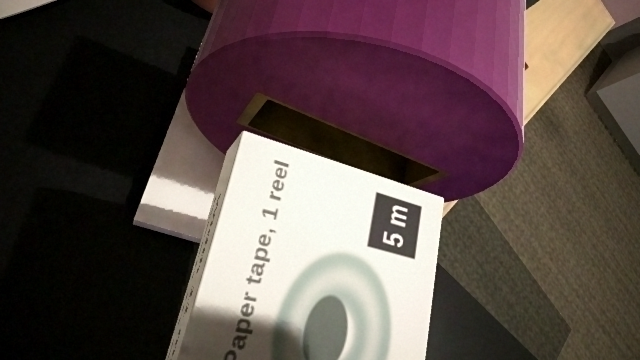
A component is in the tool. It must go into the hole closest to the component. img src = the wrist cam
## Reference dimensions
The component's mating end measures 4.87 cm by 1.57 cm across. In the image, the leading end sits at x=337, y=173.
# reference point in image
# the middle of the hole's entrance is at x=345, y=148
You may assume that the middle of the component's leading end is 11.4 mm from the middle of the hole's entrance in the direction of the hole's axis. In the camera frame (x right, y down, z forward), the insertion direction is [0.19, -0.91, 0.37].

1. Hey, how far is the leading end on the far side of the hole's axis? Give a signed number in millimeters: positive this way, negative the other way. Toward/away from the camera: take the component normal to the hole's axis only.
-10.0
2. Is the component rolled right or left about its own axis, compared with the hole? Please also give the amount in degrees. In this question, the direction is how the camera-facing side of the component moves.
Left, 1.7°
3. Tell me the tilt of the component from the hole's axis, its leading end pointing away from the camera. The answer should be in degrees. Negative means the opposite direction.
-4.1
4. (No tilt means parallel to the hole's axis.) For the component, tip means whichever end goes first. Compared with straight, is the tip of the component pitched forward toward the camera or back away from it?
The tip is pitched forward toward the camera.
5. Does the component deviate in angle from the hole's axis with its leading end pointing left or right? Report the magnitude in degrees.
Right, 0.1°
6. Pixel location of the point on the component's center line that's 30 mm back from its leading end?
x=310, y=307
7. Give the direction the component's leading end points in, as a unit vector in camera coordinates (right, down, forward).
[0.20, -0.93, 0.30]
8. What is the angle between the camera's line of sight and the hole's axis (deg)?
63.4°
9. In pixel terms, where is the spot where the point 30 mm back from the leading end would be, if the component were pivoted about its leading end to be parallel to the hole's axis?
x=310, y=307
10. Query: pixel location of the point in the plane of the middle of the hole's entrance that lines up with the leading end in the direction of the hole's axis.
x=345, y=129
